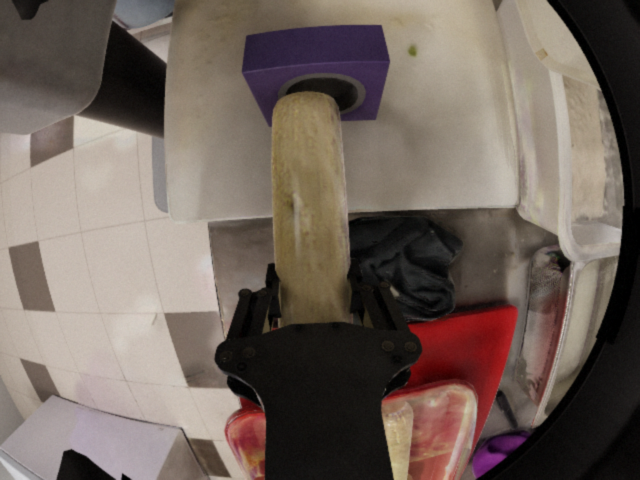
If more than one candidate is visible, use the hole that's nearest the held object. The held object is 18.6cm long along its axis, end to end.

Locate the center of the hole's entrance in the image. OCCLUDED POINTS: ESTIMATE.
x=321, y=97

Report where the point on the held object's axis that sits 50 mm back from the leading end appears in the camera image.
x=308, y=168

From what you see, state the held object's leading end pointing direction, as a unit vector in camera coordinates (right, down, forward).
[-0.05, -0.99, 0.09]

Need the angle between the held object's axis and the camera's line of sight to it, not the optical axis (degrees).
57°

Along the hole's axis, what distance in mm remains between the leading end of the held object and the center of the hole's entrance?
1.4 mm

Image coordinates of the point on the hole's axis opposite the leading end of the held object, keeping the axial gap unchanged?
x=322, y=99

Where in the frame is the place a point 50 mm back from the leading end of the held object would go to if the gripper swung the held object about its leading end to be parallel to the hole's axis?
x=308, y=168

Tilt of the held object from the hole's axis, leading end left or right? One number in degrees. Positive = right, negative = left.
0

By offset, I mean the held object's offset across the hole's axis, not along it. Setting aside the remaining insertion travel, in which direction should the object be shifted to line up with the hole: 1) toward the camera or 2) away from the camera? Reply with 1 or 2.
1

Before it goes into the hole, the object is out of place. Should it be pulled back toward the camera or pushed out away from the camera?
Pulled back

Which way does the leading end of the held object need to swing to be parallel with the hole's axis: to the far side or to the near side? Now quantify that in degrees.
0°

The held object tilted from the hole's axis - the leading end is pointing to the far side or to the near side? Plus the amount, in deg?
0°
